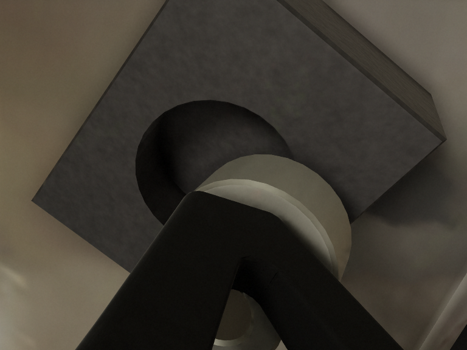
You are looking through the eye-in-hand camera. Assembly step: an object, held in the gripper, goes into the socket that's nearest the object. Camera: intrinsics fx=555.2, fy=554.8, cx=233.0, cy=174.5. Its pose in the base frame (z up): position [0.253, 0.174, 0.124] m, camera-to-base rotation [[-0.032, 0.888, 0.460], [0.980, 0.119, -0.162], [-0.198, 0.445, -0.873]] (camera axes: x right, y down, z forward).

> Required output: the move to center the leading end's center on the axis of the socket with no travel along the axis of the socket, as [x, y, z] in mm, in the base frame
[-2.2, -13.3, 0.0]
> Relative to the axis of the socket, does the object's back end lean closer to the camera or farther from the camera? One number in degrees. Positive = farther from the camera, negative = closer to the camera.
-1
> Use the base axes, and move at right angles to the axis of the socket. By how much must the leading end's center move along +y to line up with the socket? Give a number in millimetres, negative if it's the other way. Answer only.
-13
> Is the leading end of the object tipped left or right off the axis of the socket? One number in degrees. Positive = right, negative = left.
10
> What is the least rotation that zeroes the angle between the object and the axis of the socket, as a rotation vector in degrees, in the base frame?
[-10, 4, 0]
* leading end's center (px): [270, 230]
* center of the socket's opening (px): [214, 179]
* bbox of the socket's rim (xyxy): [135, 100, 298, 249]
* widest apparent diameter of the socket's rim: 167 px
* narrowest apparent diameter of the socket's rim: 144 px
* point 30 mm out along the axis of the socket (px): [171, 266]
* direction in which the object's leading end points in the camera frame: [0.36, -0.36, 0.86]
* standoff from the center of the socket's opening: 13 mm
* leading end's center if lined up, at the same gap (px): [199, 210]
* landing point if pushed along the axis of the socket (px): [279, 197]
